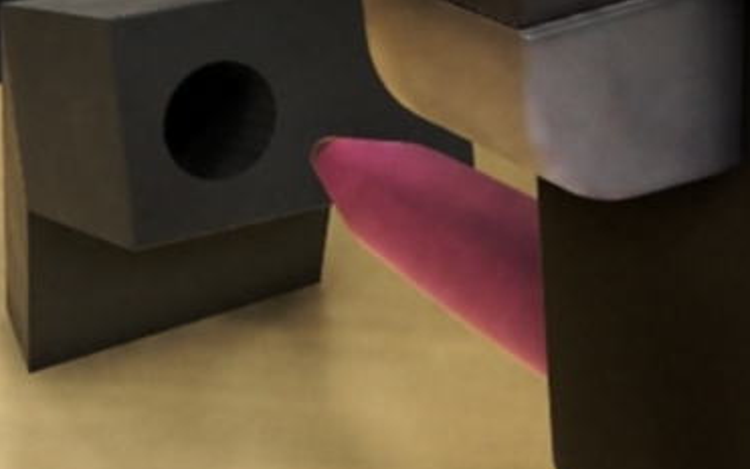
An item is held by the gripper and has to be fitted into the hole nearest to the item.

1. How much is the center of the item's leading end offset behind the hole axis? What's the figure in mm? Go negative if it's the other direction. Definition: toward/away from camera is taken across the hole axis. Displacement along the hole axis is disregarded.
-0.2
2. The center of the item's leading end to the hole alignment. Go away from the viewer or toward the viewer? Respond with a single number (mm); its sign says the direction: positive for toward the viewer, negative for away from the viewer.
-0.2
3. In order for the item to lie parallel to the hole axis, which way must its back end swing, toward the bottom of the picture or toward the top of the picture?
up
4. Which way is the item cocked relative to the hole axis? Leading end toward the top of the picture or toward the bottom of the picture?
up
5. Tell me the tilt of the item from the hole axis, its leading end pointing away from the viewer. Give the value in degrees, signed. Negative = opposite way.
0
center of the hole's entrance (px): [220, 121]
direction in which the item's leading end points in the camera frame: [-0.32, -0.41, 0.86]
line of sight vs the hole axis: 28°
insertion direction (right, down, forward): [-0.36, -0.25, 0.90]
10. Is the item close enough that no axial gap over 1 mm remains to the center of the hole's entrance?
no
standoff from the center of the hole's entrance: 20.2 mm
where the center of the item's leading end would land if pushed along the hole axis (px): [217, 126]
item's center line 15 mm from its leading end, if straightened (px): [417, 173]
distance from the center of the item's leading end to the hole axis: 0.6 mm
